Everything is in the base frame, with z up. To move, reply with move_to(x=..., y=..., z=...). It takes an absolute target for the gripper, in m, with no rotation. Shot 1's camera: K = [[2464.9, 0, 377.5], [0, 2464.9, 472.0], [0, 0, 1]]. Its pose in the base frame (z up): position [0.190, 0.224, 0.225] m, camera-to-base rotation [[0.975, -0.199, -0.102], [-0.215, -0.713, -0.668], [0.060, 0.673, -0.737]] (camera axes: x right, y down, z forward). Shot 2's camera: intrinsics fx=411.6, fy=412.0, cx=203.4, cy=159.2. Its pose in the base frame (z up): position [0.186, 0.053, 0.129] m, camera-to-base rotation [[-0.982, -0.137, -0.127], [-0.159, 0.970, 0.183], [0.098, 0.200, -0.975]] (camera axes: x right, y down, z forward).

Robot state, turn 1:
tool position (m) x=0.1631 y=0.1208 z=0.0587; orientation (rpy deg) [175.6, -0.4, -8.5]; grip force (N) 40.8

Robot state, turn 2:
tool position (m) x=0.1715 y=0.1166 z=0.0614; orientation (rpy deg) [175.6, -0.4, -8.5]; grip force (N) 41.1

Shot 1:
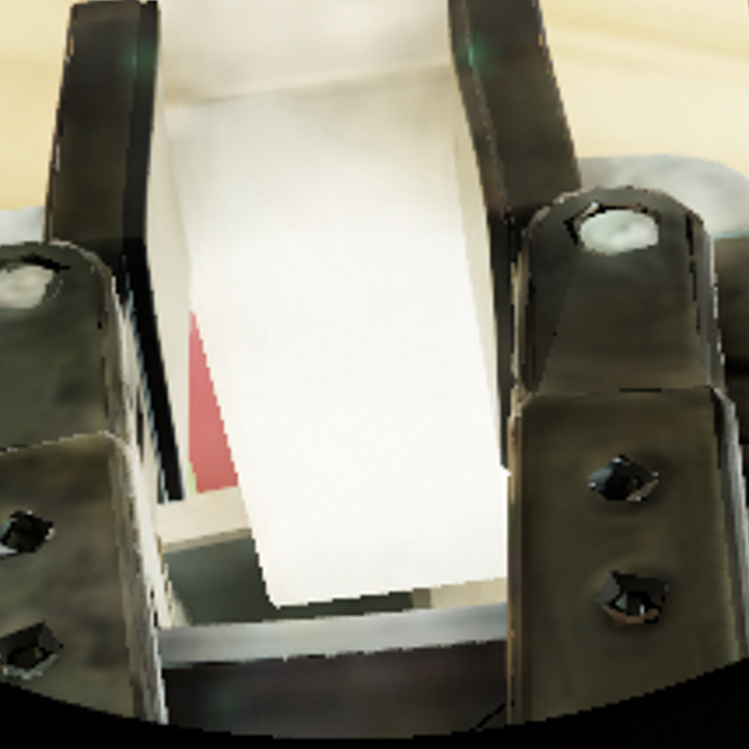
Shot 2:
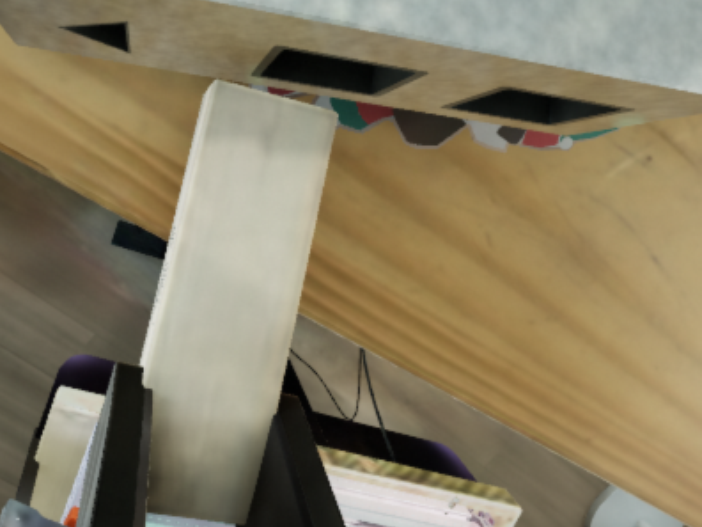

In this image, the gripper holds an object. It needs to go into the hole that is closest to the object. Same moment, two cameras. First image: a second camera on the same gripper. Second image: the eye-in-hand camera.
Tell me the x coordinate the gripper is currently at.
0.1715
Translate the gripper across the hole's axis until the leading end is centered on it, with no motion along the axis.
move_to(x=0.1586, y=0.1164, z=0.0621)
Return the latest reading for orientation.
[175.6, -0.4, -8.5]
